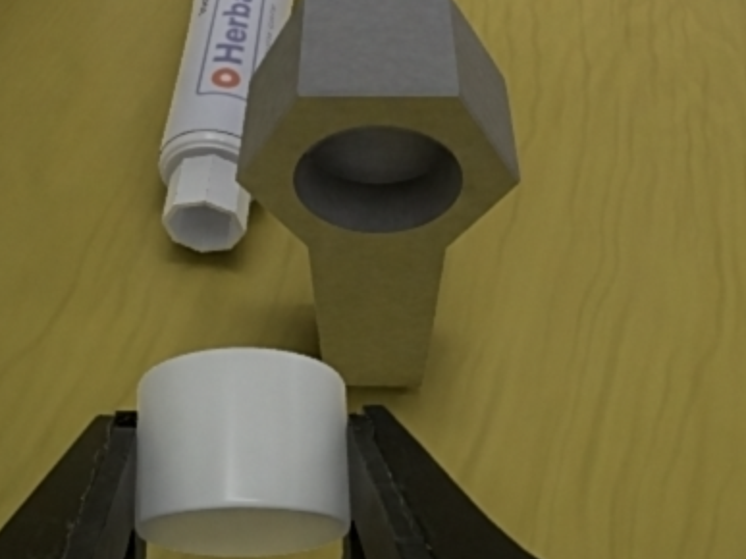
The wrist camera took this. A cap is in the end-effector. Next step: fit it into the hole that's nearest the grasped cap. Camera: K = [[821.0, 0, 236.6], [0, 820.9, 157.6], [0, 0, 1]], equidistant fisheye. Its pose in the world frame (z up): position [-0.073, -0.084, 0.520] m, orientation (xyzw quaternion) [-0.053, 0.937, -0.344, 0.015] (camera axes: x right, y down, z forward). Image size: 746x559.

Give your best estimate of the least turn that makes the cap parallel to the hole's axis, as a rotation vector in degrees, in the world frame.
[0, 0, -6]

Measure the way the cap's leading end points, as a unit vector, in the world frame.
[0.11, -0.99, 0.00]

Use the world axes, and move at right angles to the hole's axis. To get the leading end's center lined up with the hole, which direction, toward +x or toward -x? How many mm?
17.3 mm -x

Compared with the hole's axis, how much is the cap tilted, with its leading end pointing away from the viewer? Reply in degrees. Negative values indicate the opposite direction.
-0.5

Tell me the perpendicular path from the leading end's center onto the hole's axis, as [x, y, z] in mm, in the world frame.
[-17.3, 0.0, -6.3]

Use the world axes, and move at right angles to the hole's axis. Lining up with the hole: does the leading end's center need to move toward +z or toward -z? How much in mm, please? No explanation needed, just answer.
6.3 mm -z

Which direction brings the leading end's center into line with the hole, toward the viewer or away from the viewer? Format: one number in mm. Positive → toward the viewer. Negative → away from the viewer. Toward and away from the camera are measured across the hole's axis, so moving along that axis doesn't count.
-7.3

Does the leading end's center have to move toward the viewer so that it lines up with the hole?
no

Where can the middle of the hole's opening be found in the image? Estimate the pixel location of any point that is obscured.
[378, 183]

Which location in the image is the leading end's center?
[241, 392]

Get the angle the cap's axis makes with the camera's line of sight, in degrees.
66.1

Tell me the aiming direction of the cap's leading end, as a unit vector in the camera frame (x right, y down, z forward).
[0.00, -0.76, 0.65]

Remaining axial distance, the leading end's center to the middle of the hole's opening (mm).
39.9 mm

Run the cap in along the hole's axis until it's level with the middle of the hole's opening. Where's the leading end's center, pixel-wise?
[269, 147]
